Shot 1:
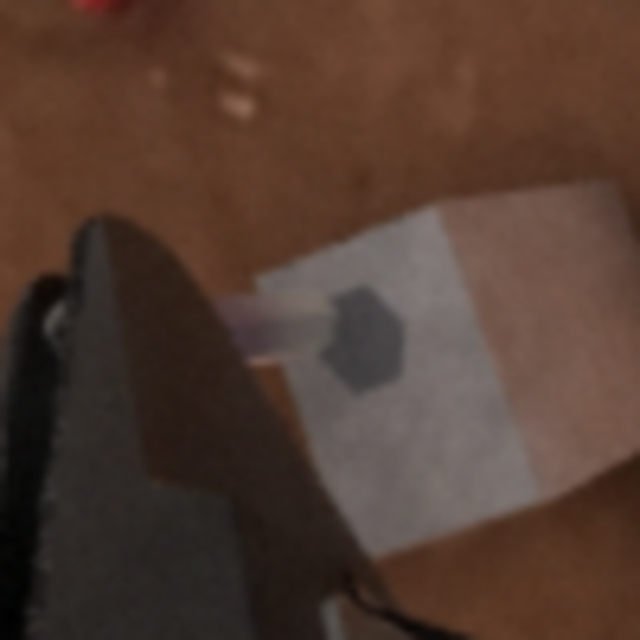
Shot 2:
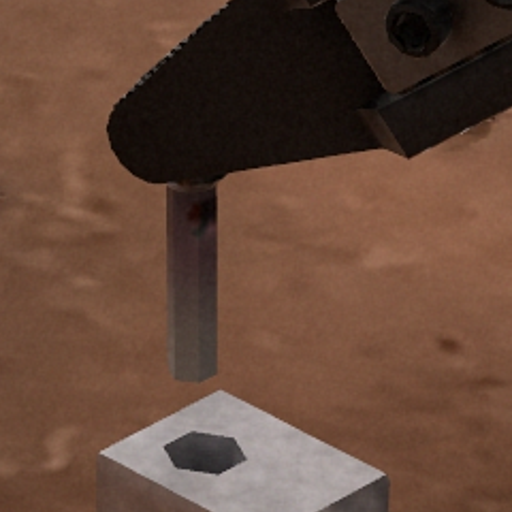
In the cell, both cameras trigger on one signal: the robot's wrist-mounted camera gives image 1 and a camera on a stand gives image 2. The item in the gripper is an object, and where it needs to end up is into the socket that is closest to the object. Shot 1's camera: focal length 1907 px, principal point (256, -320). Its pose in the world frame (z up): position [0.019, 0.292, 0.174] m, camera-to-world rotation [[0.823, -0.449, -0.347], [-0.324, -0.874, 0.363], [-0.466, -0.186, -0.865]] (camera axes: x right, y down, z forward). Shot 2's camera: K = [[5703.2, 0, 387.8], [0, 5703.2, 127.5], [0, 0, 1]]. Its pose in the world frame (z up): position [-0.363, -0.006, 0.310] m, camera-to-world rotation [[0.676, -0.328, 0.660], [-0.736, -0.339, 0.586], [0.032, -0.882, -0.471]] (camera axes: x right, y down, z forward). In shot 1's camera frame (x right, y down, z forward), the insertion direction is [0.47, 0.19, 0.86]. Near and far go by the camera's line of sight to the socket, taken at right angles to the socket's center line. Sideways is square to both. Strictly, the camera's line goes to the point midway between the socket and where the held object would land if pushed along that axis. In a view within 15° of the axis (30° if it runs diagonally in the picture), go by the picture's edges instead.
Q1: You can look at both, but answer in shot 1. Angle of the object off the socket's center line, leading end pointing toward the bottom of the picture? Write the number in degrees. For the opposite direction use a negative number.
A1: 2.5
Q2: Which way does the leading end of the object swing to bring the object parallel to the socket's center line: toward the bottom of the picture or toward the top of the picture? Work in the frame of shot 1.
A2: up
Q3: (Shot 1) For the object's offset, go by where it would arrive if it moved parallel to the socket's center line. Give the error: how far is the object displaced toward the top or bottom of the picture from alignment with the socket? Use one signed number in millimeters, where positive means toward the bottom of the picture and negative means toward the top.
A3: -2.0 mm
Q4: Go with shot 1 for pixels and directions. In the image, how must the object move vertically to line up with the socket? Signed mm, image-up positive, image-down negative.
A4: -2.0 mm
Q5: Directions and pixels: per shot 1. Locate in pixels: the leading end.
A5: (309, 322)
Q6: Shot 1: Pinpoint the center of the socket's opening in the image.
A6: (361, 339)
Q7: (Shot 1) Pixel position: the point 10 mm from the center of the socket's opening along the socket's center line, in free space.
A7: (300, 356)
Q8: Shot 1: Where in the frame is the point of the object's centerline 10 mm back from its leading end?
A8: (240, 331)
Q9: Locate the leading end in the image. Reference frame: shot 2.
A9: (192, 371)
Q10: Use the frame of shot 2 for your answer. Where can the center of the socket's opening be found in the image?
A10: (205, 452)
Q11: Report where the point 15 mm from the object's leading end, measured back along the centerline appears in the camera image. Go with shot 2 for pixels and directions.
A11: (191, 222)
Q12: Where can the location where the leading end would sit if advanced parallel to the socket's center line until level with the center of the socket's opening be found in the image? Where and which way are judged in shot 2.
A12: (191, 443)
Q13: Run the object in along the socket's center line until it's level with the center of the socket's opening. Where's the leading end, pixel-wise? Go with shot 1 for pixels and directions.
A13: (355, 311)
